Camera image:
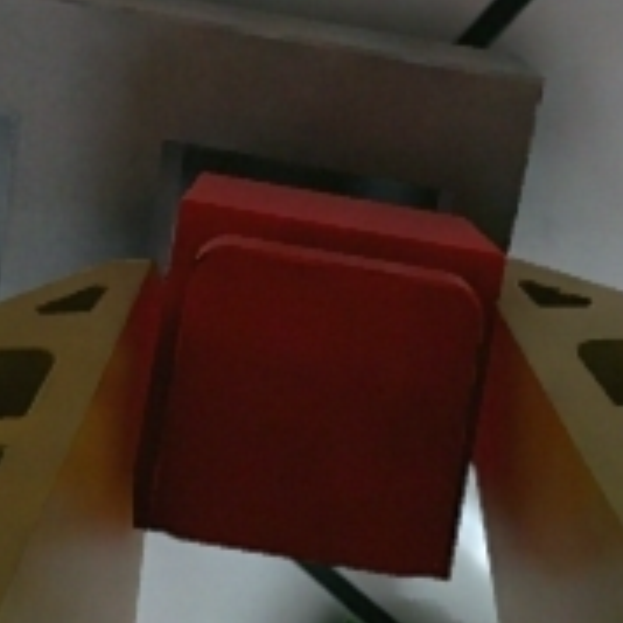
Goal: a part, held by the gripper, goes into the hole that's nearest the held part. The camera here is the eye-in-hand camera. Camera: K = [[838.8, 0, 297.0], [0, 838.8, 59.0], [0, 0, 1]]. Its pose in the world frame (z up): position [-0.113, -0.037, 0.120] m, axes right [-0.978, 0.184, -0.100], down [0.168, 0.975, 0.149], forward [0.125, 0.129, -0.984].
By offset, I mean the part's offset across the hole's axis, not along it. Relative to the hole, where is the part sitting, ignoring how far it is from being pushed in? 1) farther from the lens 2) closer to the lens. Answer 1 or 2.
2
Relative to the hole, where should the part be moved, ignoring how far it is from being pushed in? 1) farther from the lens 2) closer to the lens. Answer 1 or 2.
1
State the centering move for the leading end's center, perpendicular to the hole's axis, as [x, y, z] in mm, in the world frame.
[4.2, 0.0, 0.0]
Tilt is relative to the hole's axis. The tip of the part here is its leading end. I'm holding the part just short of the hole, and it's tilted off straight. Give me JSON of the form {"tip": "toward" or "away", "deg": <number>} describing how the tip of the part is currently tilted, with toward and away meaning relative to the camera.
{"tip": "away", "deg": 10}
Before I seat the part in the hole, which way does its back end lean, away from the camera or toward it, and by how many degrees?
Toward the camera, by 10 degrees.
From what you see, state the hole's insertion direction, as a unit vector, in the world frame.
[0.00, 0.00, -1.00]
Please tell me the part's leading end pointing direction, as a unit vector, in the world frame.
[0.13, 0.12, -0.98]
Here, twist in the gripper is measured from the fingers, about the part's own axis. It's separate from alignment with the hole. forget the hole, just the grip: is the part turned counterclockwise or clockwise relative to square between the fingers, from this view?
clockwise
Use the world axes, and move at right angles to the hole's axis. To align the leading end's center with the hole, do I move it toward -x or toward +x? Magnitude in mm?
+x, 4.2 mm
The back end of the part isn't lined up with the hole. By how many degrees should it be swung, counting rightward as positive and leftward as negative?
-4°
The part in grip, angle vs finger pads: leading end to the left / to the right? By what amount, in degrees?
0°
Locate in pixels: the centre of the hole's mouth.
(284, 302)
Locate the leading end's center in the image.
(310, 326)
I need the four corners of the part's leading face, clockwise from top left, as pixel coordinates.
(201, 171), (466, 217), (419, 481), (154, 436)
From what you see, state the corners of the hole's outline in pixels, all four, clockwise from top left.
(162, 138), (454, 192), (401, 461), (126, 404)
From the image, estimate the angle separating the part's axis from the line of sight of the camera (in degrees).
18°
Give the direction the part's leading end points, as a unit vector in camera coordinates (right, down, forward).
[-0.01, 0.00, 1.00]
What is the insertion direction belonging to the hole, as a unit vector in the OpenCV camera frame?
[0.10, -0.15, 0.98]
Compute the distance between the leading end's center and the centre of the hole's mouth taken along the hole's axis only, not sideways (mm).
7.9 mm
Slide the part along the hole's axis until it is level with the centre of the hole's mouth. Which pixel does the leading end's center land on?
(316, 298)
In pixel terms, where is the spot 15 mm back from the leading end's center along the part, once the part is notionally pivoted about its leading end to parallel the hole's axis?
(298, 396)
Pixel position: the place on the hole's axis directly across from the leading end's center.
(276, 331)
